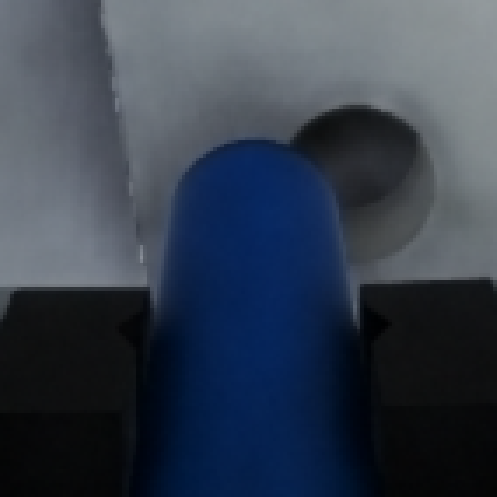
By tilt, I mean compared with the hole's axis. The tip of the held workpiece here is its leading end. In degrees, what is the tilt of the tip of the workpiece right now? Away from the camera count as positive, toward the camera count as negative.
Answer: -4°

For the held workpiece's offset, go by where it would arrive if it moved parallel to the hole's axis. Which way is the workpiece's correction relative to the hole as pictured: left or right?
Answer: Right

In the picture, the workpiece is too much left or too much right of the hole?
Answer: Too much left

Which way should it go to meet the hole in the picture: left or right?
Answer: Right

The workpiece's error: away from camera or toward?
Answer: Toward the camera.
